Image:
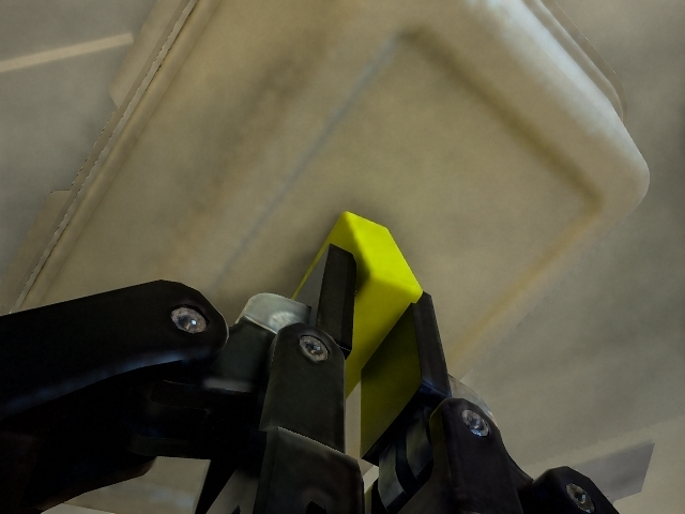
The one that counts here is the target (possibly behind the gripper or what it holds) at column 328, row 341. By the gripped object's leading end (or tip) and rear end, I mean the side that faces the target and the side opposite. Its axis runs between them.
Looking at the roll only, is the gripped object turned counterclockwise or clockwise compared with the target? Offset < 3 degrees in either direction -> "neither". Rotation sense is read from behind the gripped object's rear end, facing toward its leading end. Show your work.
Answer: Across its leading end, its midline runs from (291, 296) to (335, 310)
Matched to the target, that would run from (293, 293) to (333, 312)
So it's rolled about 9° counterclockwise
So: counterclockwise

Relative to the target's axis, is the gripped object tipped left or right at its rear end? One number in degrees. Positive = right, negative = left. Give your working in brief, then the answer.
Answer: Leading end at (313, 303)
10 mm back along its center line: (319, 326)
If it were straight, that would be at (320, 326)
The difference has a component of 0.7 px left
At about 3.83 px/mm, that's 0.7 / 3.83 = 0.2 mm
Its rear end leans asin(0.2 / 10) = 1° that way, so its leading end points right
So: -1

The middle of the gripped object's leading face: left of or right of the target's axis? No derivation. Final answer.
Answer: left

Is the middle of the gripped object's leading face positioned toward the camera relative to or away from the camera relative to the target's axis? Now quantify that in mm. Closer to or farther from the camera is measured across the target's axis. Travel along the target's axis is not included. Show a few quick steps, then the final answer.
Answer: Leading end at (313, 303), target at (328, 341)
Gap along the axis ≈ 3.5 mm
Pushed straight on, it lands at (311, 295)
Its miss has a component of 49.1 px toward the camera
Scale that way ≈ 2.6 px/mm
Offset = 49.1 / 2.6 = 18.9 mm
So: 18.9 mm toward

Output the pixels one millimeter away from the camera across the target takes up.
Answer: 2.4

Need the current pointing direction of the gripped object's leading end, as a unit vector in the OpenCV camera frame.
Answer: [-0.21, -0.54, 0.82]

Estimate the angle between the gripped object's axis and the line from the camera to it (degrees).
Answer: 39
